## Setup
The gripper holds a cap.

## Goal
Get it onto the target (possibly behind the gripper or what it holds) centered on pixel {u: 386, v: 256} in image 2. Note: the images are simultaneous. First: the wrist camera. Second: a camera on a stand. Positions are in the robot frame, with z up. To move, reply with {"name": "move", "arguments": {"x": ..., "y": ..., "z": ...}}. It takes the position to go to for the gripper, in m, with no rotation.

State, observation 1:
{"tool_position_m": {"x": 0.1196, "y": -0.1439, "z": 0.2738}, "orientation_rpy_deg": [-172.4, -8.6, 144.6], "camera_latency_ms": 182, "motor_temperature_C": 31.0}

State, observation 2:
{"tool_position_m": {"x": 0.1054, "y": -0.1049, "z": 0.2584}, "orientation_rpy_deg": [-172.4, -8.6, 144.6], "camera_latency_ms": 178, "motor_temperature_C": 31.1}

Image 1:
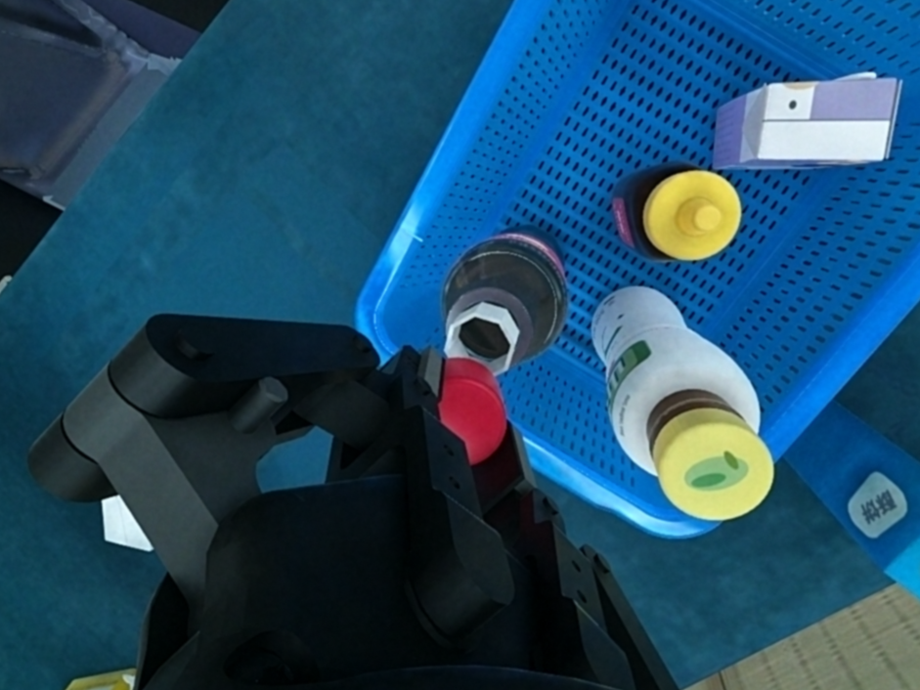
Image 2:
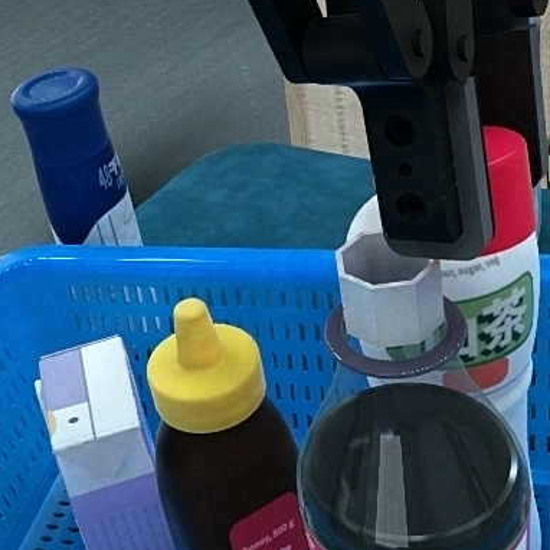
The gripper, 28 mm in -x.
{"name": "move", "arguments": {"x": 0.0774, "y": -0.1049, "z": 0.2584}}
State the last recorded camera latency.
178 ms
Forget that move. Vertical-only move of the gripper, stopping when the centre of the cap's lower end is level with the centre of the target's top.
{"name": "move", "arguments": {"x": 0.1054, "y": -0.1049, "z": 0.2526}}
